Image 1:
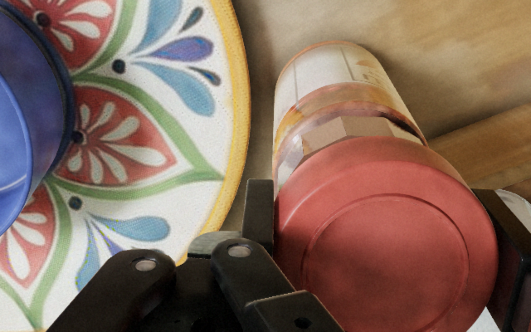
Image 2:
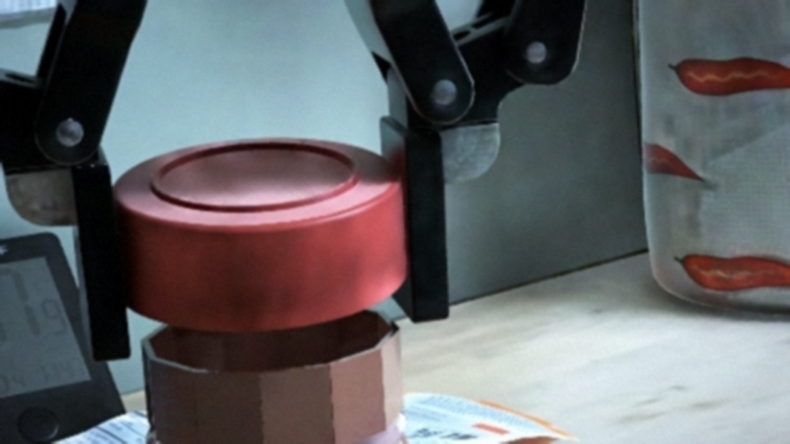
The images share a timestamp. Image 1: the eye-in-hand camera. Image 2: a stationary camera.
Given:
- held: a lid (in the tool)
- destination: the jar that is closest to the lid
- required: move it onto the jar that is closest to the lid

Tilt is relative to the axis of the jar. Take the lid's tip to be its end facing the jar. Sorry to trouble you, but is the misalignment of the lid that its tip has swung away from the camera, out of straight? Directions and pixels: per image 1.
Yes
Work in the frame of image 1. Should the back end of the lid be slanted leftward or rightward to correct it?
It should be slanted leftward.
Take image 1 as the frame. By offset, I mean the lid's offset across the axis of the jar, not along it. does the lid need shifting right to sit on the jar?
no
